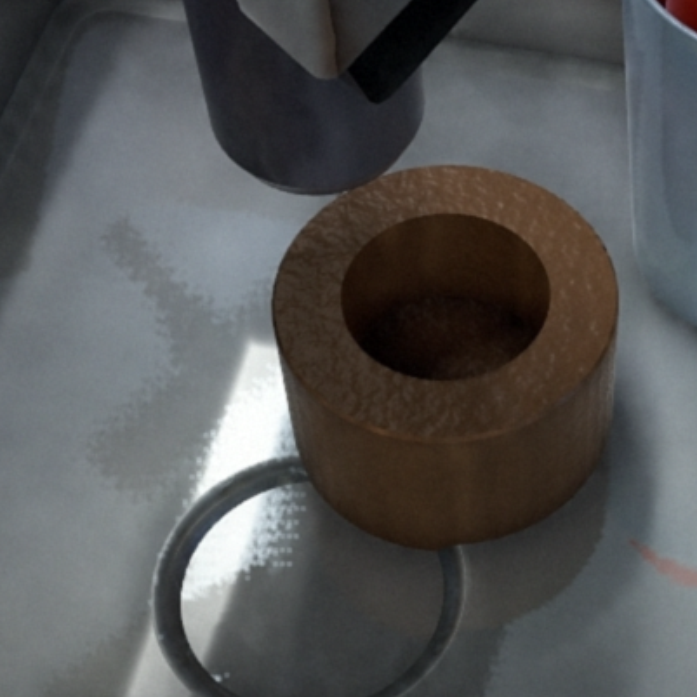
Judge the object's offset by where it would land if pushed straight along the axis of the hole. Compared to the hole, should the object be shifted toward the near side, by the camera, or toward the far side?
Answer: Toward the near side, 14 mm.

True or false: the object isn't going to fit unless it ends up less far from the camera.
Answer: True

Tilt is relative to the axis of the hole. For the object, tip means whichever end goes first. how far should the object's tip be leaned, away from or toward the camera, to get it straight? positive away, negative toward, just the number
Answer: -2°

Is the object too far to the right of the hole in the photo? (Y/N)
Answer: N

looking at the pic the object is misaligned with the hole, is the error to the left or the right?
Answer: to the left
